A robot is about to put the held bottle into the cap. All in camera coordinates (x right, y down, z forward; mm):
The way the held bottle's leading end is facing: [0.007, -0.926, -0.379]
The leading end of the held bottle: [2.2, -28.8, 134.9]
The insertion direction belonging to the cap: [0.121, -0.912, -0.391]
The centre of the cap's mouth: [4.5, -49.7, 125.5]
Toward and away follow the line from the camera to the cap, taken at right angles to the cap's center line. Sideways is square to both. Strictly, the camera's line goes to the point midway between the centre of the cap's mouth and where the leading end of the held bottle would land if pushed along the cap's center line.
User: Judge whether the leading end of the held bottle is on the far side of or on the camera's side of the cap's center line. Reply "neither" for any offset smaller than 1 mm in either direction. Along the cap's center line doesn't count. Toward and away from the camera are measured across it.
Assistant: neither

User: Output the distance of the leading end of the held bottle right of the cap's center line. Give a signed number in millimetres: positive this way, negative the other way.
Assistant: 0.5

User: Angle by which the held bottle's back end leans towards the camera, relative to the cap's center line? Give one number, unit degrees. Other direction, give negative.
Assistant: 1

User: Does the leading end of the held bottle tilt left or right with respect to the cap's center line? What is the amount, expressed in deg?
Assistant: Left, 7 deg
